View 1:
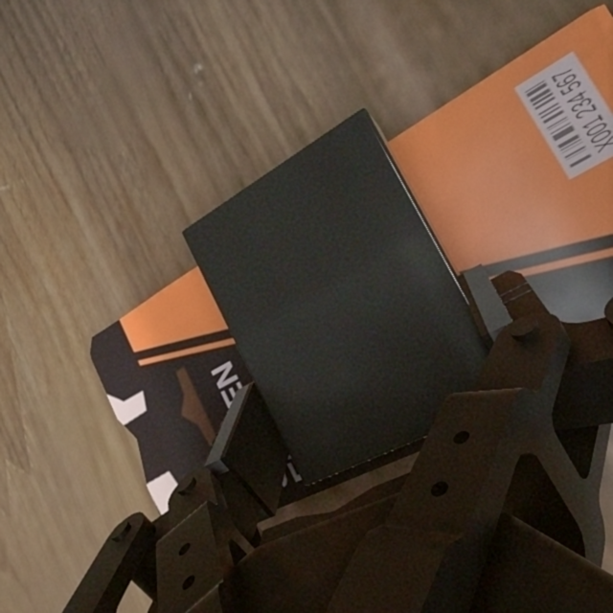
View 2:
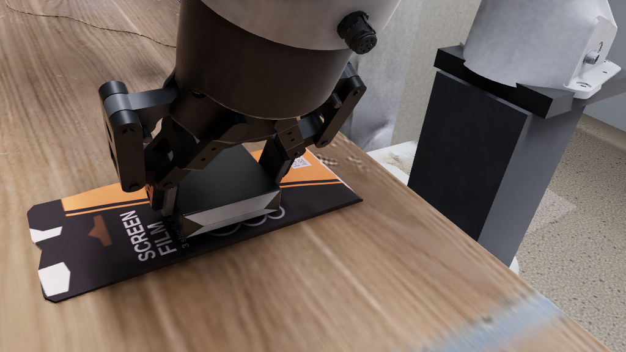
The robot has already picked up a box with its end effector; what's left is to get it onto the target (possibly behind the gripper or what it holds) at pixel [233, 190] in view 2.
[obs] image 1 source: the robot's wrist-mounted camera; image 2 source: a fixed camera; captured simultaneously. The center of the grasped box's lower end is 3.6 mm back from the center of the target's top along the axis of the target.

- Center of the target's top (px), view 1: (405, 296)
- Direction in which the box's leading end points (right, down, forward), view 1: [0.34, -0.06, 0.94]
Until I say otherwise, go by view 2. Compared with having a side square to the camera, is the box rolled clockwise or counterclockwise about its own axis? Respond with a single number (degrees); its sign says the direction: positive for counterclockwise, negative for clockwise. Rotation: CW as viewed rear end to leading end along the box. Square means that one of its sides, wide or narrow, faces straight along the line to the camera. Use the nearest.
+21
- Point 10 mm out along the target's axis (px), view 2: (233, 179)
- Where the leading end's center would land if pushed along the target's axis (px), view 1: (353, 301)
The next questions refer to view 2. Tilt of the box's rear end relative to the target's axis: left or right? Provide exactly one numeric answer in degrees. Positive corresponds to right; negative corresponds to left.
+1
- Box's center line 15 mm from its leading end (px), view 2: (208, 170)
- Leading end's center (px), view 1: (350, 301)
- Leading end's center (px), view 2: (209, 187)
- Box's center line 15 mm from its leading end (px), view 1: (336, 304)
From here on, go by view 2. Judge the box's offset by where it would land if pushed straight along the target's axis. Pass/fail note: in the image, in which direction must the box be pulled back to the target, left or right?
Right
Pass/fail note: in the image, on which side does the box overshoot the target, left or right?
Left
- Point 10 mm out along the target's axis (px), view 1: (399, 297)
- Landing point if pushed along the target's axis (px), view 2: (209, 191)
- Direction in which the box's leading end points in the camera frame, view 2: [-0.11, 0.82, 0.57]
